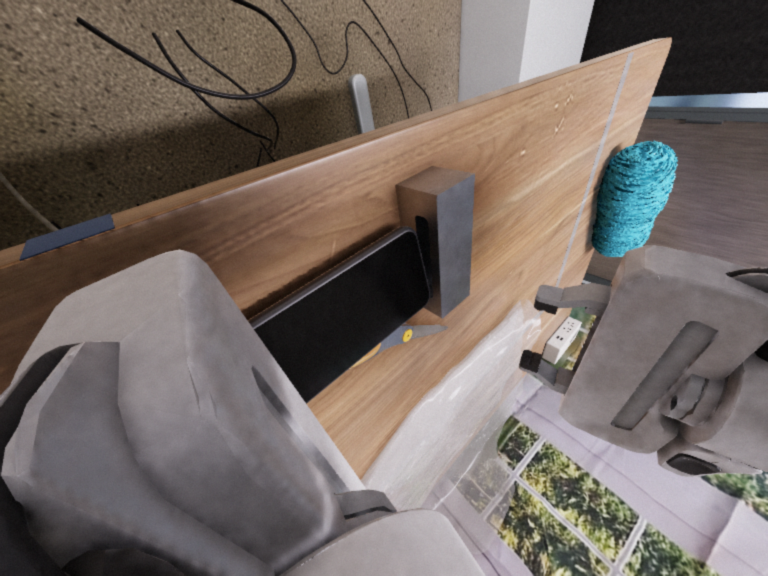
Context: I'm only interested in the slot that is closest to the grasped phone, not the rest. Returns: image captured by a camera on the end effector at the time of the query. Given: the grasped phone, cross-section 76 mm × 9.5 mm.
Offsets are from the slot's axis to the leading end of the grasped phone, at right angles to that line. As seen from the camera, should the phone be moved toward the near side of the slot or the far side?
near
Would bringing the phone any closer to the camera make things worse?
No
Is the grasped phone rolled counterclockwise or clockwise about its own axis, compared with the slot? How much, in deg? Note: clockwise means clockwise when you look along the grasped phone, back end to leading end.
counterclockwise, 9 degrees
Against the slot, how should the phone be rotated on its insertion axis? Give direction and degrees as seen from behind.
Clockwise 9°
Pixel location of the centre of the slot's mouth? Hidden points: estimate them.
(424, 260)
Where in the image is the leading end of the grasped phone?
(421, 263)
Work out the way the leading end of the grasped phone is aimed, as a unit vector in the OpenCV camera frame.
[0.74, -0.53, 0.42]
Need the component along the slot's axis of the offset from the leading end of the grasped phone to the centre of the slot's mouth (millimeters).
1.9 mm
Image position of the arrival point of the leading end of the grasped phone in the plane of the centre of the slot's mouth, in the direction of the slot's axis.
(423, 262)
